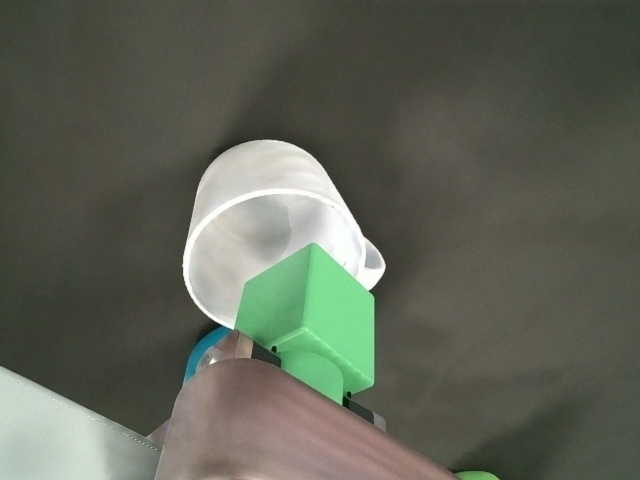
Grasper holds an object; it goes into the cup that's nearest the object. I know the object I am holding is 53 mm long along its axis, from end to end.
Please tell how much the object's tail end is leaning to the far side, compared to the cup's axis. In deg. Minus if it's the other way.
+5

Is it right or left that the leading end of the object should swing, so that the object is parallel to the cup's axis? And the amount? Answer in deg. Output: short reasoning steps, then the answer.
Leading end at (309, 289)
30 mm back along its center line: (300, 363)
If it were straight, that would be at (325, 355)
The difference has a component of 25.7 px left
At about 3.46 px/mm, that's 25.7 / 3.46 = 7.4 mm
Its tail end leans asin(7.4 / 30) = 14° that way, so its leading end points right
Final answer: left, 14°

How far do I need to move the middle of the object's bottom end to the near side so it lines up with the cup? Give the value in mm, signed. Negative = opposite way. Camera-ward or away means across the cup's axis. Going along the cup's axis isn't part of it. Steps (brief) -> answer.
Leading end at (309, 289), cup at (276, 267)
Gap along the axis ≈ 13.6 mm
Pushed straight in, it lands at (303, 264)
Its miss has a component of 2.9 px to the far side
Scale that way ≈ 2.28 px/mm
Offset = 2.9 / 2.28 = 1.3 mm
Final answer: +1.3

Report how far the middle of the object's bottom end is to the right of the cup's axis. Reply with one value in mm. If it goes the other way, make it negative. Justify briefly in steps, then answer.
Leading end at (309, 289), cup at (276, 267)
Gap along the axis ≈ 13.6 mm
Pushed straight in, it lands at (303, 264)
Its miss has a component of 26.8 px right
Scale that way ≈ 2.88 px/mm
Offset = 26.8 / 2.88 = 9.3 mm
Final answer: +9.3

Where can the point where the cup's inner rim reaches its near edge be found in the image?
(260, 194)

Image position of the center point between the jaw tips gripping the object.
(298, 383)

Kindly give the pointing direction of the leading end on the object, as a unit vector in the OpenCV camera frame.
[0.07, -0.66, 0.75]
